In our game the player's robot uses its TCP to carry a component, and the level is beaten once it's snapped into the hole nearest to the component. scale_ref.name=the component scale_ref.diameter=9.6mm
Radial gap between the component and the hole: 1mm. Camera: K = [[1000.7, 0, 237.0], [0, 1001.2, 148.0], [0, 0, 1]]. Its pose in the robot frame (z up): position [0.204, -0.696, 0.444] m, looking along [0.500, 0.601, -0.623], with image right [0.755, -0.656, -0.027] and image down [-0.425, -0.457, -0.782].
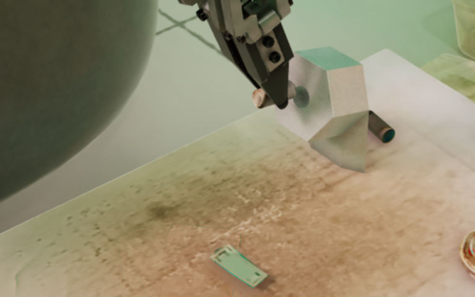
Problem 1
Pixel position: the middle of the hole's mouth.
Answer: (300, 97)
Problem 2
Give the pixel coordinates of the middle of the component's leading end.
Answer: (290, 89)
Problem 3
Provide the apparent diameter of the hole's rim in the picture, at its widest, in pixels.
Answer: 23 px
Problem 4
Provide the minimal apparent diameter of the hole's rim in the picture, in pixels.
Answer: 16 px
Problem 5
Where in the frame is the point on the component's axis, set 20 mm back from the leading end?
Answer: (258, 99)
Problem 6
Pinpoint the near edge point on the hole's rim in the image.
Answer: (309, 95)
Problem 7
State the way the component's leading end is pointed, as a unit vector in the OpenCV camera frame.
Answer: [0.81, -0.28, 0.52]
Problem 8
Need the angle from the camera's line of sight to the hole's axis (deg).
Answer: 44.0°
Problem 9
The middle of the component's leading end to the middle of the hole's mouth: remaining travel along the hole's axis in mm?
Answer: 6.4 mm
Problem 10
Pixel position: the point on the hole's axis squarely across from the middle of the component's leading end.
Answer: (292, 98)
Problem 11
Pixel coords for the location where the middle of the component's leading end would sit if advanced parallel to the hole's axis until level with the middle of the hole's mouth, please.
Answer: (299, 87)
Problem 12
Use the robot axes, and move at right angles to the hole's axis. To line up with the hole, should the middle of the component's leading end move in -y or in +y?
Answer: -y
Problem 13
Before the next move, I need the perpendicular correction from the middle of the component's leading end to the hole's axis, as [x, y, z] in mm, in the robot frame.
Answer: [-1.3, -2.5, -4.0]
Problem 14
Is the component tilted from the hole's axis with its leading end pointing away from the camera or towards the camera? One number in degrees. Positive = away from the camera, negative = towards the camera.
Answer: -10.2
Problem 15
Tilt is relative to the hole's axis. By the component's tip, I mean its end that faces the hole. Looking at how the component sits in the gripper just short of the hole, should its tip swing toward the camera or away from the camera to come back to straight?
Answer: Its tip should swing 10.2° away from the camera.
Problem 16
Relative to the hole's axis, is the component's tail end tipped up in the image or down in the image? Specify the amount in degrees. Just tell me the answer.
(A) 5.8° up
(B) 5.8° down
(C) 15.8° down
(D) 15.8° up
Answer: B
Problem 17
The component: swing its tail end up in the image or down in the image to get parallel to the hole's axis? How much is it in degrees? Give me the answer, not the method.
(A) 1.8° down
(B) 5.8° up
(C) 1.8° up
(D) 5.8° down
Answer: B
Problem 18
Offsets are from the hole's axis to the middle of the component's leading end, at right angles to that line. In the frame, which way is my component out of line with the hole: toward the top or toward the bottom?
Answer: top
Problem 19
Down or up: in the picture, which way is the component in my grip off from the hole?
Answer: up
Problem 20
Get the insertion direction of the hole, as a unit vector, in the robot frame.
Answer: [0.95, 0.00, -0.31]
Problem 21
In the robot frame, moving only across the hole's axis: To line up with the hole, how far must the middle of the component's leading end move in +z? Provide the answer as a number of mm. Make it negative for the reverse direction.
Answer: -4.0
